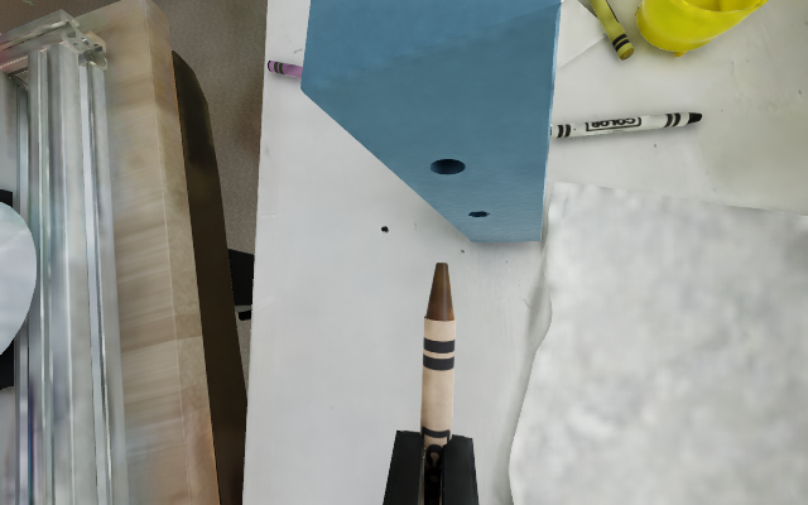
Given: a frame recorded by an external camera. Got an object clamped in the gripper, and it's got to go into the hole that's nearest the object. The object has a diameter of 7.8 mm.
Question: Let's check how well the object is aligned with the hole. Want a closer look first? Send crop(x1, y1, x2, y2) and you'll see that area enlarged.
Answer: crop(300, 100, 630, 430)
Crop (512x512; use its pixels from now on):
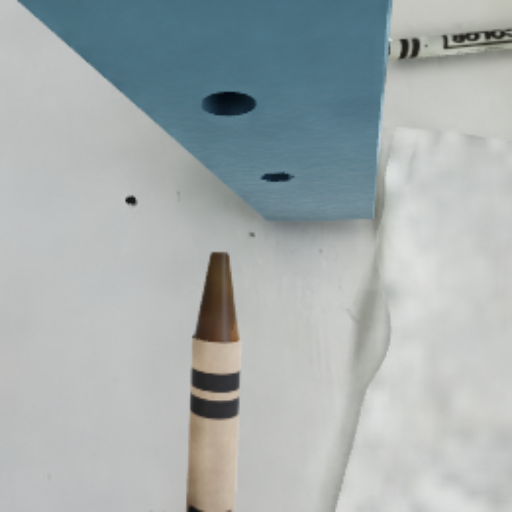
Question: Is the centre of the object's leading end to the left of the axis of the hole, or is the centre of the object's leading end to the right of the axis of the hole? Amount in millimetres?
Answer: 0.4 mm left
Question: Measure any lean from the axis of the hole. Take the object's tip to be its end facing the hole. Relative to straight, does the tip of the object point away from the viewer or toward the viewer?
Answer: toward
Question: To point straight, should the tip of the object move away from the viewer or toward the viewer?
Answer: away
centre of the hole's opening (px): x=228, y=104
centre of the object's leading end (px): x=219, y=252
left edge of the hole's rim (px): x=200, y=104
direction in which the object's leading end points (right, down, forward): [0.04, -1.00, 0.01]
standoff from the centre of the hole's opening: 26.1 mm
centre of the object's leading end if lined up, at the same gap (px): x=222, y=253
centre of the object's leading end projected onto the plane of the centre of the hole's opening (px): x=225, y=98
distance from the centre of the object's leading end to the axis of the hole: 2.3 mm
